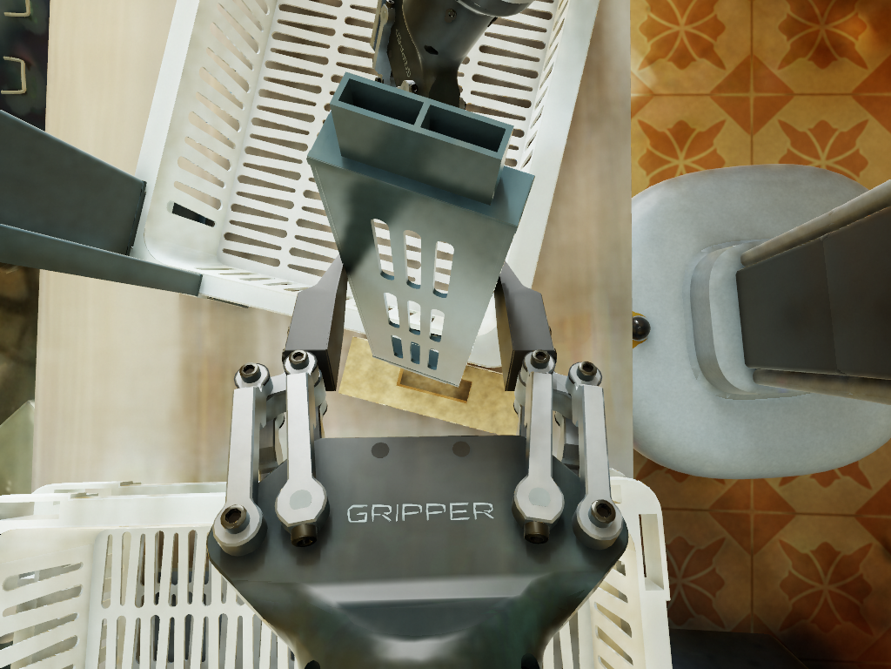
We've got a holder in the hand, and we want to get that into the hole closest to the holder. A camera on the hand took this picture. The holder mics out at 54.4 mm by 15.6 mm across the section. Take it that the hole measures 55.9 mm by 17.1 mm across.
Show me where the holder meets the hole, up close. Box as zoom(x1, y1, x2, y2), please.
zoom(260, 200, 640, 580)
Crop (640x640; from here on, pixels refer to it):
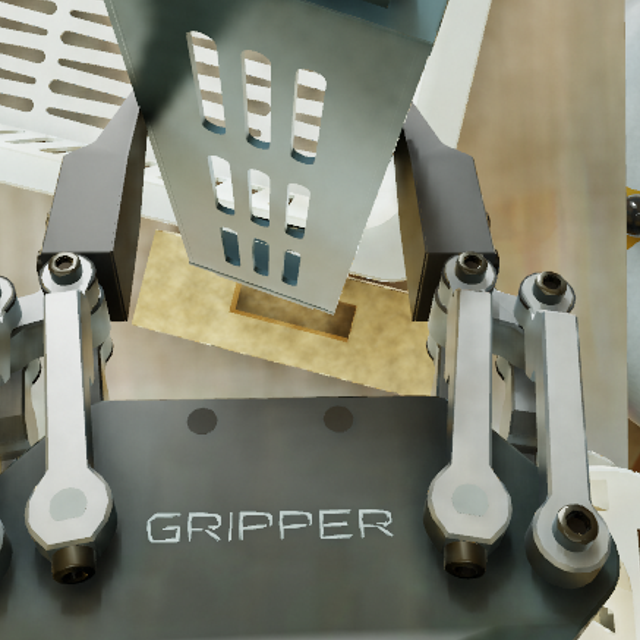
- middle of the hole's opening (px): [292, 308]
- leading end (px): [268, 281]
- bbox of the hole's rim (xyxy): [228, 275, 357, 342]
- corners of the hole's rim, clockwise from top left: [238, 275], [357, 305], [348, 342], [228, 312]
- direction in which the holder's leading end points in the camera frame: [-0.05, 0.29, 0.96]
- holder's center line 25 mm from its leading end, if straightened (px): [261, 282]
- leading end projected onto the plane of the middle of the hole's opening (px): [283, 277]
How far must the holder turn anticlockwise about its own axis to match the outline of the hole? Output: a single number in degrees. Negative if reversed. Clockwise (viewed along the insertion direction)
5
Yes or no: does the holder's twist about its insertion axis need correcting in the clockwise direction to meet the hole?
No
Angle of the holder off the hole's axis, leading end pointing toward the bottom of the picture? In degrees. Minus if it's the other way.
15
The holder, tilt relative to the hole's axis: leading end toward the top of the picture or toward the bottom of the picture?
down
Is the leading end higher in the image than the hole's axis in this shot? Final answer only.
yes
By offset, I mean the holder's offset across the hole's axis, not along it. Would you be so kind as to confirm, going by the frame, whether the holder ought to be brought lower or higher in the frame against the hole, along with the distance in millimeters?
Lower, 14.1 mm
